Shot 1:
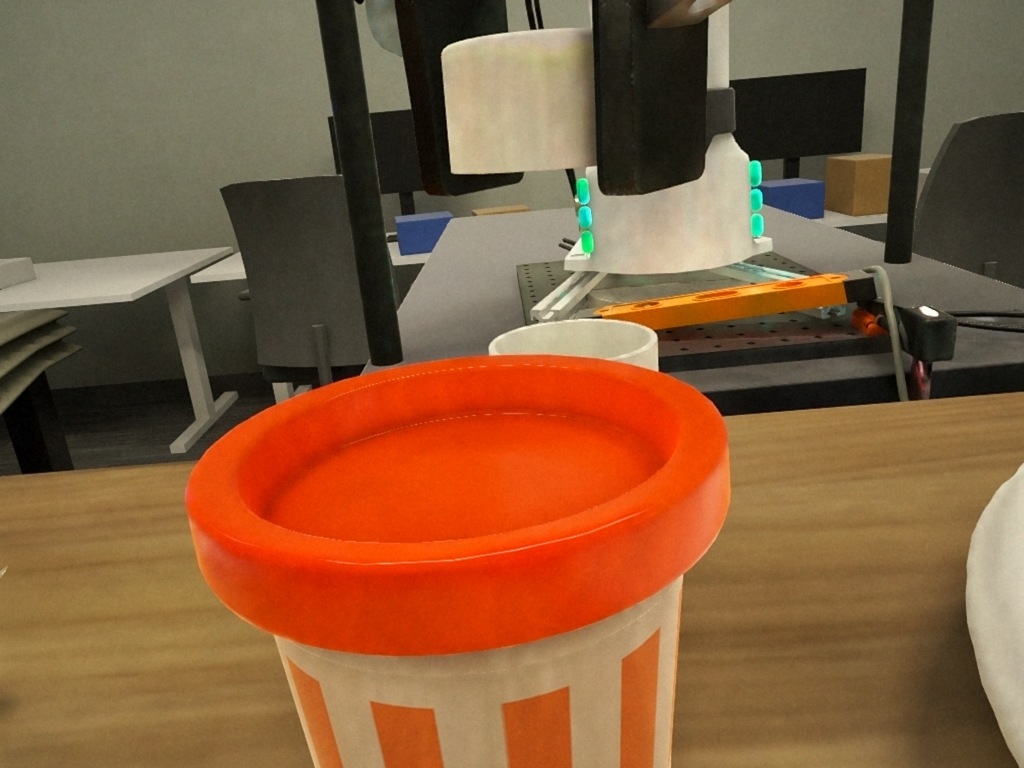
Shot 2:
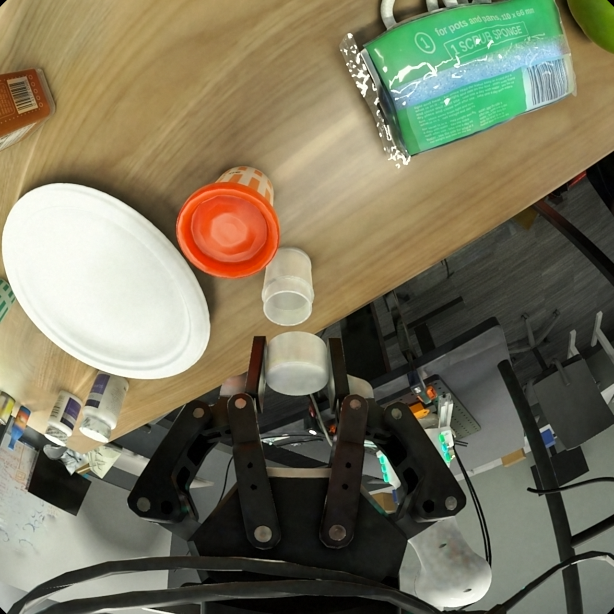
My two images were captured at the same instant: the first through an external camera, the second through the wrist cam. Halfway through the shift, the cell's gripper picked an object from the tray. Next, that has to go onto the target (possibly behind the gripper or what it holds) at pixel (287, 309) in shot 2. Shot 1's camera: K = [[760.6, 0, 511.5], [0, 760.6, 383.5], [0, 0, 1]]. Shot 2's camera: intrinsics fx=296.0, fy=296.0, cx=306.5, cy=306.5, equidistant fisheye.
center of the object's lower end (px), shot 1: (546, 166)
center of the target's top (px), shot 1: (572, 338)
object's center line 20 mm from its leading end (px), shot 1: (539, 40)
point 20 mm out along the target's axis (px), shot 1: (565, 224)
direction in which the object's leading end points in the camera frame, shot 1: [0.07, 0.95, 0.31]
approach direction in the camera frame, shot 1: [0.09, 0.94, 0.33]
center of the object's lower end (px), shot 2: (296, 350)
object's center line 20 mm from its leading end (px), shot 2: (296, 381)
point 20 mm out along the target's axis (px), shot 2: (286, 334)
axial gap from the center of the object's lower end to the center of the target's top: 29.2 mm
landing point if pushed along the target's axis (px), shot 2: (296, 313)
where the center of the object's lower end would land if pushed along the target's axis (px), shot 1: (557, 331)
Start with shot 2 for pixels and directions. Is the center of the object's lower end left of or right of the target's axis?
right
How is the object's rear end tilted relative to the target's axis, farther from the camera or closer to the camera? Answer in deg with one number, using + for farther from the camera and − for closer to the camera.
1
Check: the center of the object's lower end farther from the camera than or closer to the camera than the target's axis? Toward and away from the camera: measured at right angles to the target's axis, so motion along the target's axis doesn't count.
farther
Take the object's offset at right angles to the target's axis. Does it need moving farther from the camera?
No.
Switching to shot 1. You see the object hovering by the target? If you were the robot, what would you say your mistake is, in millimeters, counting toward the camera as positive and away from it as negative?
-5.9 mm
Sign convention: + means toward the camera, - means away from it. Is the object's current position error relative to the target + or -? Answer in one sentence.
The error is -.
